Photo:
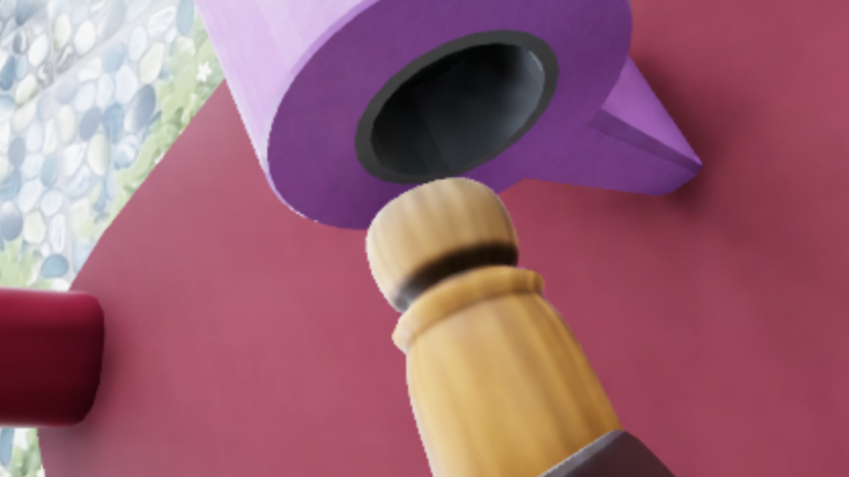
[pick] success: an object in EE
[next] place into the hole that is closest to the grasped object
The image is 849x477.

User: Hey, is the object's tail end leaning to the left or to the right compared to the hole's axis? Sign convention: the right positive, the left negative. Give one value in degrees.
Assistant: -4

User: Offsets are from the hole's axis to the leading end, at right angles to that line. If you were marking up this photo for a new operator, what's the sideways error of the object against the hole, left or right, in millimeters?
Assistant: Left, 9 mm

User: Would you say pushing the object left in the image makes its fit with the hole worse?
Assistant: Yes

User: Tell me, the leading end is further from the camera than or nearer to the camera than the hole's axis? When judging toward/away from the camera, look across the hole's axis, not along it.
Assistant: further

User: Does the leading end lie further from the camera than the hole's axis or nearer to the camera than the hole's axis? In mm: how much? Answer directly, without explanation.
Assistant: further, 4 mm

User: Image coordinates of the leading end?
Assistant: (428, 211)

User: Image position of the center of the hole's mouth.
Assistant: (460, 114)

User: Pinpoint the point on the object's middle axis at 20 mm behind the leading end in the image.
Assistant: (486, 353)

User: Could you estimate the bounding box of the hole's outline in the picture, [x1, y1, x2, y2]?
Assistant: [370, 42, 544, 175]

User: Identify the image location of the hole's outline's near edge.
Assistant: (436, 59)

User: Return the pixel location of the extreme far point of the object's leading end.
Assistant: (444, 236)

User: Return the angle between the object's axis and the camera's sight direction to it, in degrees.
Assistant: 63 degrees

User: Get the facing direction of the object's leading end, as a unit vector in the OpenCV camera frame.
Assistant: [-0.38, -0.85, 0.36]

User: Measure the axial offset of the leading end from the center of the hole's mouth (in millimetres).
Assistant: 8 mm

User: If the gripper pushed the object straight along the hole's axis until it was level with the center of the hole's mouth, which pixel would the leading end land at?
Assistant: (403, 161)
